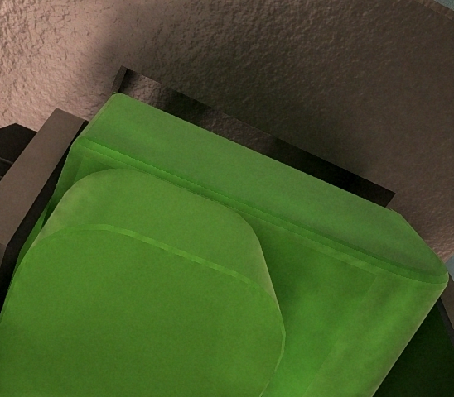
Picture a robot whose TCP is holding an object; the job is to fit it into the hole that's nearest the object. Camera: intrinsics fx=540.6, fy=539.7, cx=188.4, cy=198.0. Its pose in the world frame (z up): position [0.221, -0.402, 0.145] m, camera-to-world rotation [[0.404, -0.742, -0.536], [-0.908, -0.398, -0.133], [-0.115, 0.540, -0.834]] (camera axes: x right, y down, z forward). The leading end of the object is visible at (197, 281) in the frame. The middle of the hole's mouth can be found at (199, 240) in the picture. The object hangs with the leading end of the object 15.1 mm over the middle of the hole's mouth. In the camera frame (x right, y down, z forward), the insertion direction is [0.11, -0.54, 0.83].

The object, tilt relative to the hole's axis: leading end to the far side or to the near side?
Far side
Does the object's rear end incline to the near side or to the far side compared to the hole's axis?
Near side
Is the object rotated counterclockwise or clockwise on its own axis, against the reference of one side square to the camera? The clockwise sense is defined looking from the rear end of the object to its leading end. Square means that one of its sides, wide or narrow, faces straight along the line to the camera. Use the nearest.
Clockwise
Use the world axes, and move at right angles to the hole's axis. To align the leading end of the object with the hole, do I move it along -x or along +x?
-x
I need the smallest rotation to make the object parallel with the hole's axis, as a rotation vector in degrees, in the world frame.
[-1, -15, 0]
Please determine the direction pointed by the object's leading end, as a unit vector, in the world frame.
[-0.26, 0.01, -0.97]
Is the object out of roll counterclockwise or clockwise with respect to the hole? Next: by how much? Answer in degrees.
1 degree counterclockwise
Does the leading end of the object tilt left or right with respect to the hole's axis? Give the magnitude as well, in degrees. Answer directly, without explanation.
5 degrees left
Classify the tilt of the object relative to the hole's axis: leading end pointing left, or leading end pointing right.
Left
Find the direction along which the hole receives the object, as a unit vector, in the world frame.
[0.00, 0.00, -1.00]
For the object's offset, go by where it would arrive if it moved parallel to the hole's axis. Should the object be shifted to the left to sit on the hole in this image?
Yes
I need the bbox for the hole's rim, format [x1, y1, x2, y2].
[38, 64, 396, 365]
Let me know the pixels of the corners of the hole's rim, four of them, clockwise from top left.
(120, 64), (396, 193), (256, 365), (38, 278)
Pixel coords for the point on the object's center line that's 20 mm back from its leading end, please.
(199, 334)
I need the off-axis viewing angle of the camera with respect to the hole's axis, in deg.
38
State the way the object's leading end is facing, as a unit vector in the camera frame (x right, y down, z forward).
[0.00, -0.34, 0.94]
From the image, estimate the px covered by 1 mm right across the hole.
4.2
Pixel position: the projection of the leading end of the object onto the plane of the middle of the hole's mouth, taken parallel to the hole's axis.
(203, 239)
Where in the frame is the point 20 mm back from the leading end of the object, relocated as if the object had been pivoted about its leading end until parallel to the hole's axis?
(186, 353)
